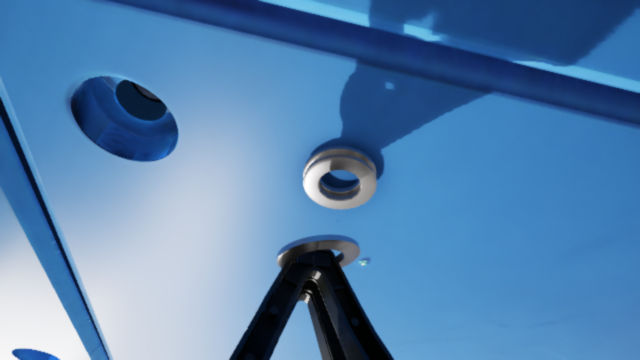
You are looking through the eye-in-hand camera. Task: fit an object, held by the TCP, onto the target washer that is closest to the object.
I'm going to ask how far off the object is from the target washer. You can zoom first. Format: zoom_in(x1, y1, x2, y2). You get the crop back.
zoom_in(220, 110, 400, 290)
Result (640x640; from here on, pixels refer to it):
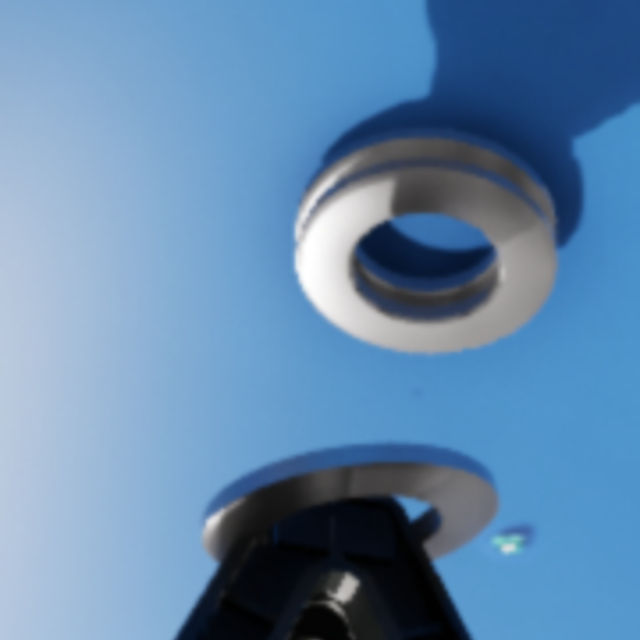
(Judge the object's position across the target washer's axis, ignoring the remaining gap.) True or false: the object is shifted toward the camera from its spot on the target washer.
False
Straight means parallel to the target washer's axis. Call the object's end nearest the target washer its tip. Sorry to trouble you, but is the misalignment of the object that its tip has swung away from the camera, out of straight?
No
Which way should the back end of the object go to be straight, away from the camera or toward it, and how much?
Toward the camera, 13 degrees.
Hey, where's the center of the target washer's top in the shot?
(425, 271)
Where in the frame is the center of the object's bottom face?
(349, 506)
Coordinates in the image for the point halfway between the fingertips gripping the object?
(330, 546)
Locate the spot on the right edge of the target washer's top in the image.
(557, 279)
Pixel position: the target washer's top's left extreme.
(294, 263)
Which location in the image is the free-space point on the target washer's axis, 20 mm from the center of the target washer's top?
(420, 406)
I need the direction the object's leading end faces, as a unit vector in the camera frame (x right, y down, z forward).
[-0.13, -0.84, 0.53]
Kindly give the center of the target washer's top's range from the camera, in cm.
16.2 cm
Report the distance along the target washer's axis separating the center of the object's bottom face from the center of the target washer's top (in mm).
31 mm
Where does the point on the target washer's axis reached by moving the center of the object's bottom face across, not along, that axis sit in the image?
(417, 490)
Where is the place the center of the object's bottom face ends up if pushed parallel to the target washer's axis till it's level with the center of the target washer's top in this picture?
(366, 288)
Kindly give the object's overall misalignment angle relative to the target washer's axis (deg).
17°
